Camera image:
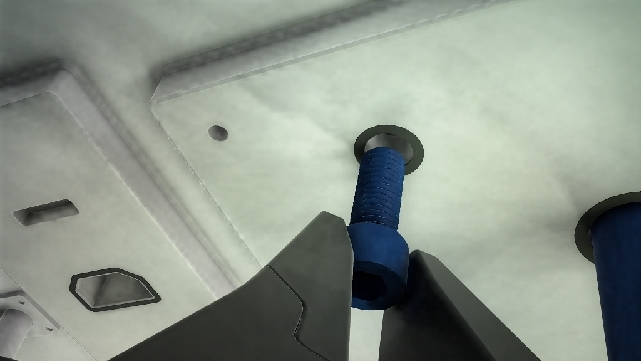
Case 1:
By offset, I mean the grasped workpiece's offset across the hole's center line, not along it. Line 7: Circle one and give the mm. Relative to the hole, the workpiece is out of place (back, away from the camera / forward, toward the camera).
Back, away from the camera, 1.5 mm
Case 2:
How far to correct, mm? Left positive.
-0.7 mm
